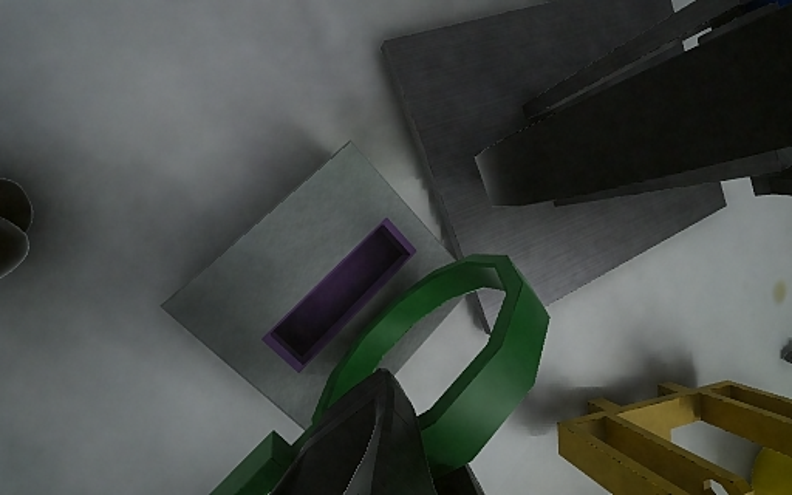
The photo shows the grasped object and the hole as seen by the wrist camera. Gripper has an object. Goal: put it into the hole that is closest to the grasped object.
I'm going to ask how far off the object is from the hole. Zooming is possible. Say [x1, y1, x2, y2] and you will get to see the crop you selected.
[230, 175, 550, 495]
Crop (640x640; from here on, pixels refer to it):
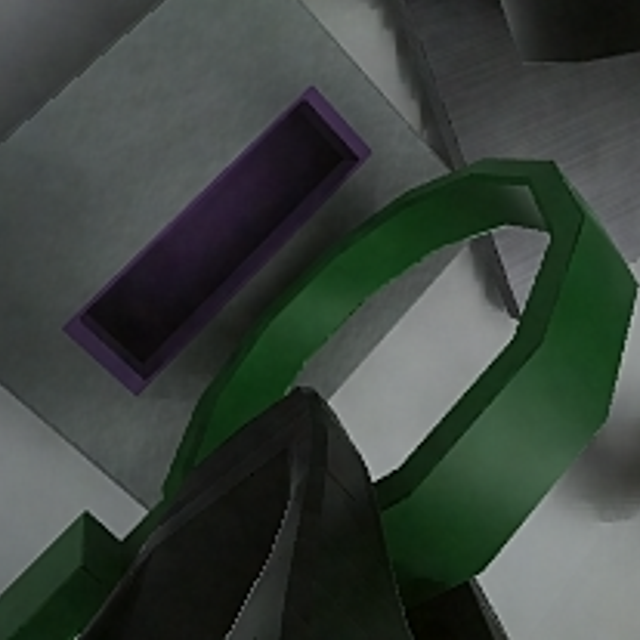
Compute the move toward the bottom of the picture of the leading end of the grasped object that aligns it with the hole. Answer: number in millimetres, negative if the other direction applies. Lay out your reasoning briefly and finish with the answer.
Leading end at [312, 303], hole at [227, 234]
Gap along the axis ≈ 3.3 mm
Pushed straight in, it lands at [308, 299]
Its miss has a component of 69.4 px toward the bottom of the picture
Scale that way ≈ 5.03 px/mm
Offset = 69.4 / 5.03 = 13.8 mm
Answer: -13.8
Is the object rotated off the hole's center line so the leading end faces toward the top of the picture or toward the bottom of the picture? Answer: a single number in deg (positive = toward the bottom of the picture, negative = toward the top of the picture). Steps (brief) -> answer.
Leading end at [312, 303]
50 mm back along its center line: [416, 382]
If it were straight, that would be at [420, 383]
The difference has a component of 1.2 px toward the top of the picture
At about 7.71 px/mm, that's 1.2 / 7.71 = 0.2 mm
Its back end leans asin(0.2 / 50) = 0° that way
Answer: 0
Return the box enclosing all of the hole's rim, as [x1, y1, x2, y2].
[77, 97, 360, 381]
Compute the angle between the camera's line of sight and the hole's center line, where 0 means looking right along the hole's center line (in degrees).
12
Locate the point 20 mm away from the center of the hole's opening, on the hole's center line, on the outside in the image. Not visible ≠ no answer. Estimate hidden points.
[247, 248]
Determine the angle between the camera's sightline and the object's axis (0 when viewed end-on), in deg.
20
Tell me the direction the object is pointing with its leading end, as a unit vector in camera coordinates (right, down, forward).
[-0.29, 0.01, 0.96]
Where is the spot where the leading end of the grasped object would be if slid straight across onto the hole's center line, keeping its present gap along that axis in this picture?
[230, 236]
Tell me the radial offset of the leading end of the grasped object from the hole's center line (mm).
21.4
